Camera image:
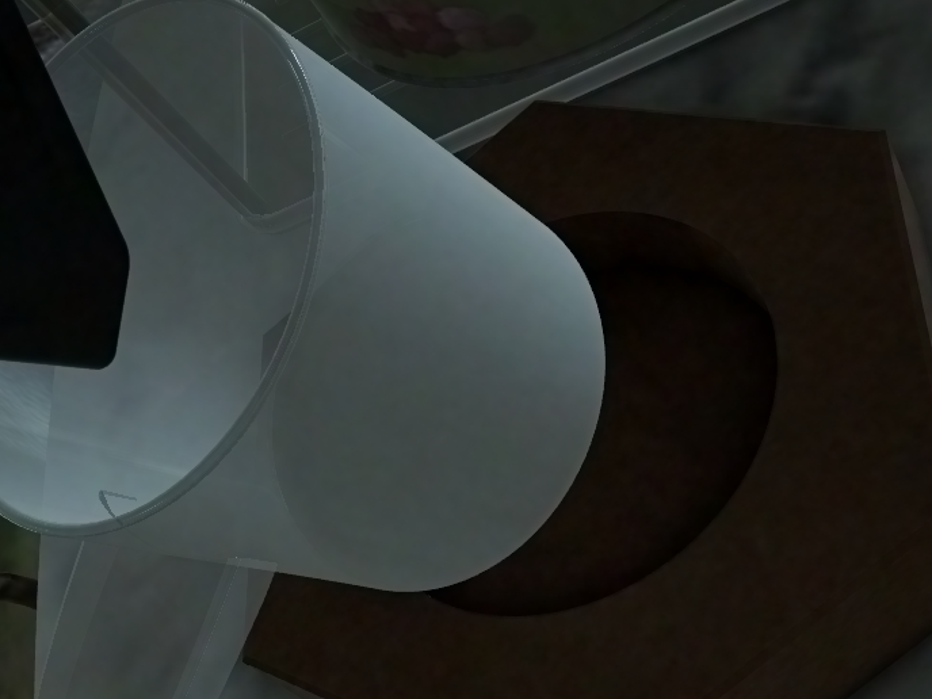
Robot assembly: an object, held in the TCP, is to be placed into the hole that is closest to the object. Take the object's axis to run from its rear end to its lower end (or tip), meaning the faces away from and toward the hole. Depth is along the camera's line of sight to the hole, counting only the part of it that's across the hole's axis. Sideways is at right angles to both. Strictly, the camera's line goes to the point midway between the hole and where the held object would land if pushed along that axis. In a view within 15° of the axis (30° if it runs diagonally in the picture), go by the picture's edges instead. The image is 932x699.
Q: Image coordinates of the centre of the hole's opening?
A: (549, 402)
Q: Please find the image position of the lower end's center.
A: (430, 395)
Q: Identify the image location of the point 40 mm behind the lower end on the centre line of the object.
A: (178, 284)
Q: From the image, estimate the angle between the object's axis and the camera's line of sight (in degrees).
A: 37°
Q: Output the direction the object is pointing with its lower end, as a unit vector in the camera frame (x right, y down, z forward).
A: [0.59, 0.20, 0.78]
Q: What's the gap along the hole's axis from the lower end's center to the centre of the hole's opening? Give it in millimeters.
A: 6 mm
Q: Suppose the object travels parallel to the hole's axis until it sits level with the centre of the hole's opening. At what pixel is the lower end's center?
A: (456, 421)
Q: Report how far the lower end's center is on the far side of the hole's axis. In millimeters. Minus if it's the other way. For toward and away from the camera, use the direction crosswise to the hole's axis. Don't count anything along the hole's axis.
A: +7
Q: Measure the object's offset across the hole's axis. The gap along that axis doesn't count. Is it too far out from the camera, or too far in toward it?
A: Too far out from the camera, 7 mm.
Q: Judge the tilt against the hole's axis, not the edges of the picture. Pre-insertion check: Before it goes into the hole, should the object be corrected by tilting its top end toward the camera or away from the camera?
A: Its top end should be tilted 8° away from the camera.
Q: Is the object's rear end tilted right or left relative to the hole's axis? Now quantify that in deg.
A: left, 13°
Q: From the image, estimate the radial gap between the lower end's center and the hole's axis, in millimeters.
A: 11 mm
